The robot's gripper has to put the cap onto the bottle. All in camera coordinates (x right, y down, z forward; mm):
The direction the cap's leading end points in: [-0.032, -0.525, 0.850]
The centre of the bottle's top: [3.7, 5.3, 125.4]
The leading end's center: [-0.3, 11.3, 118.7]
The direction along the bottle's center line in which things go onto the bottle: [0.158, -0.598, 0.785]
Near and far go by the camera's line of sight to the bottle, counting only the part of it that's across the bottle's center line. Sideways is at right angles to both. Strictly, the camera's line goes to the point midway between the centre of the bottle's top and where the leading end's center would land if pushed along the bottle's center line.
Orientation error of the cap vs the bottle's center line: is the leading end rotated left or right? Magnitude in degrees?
Left, 10 deg
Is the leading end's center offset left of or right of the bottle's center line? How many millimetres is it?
Left, 2.3 mm
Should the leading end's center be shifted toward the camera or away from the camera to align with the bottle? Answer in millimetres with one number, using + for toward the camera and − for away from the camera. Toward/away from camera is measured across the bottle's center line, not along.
1.1
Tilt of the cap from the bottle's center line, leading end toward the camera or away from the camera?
Away
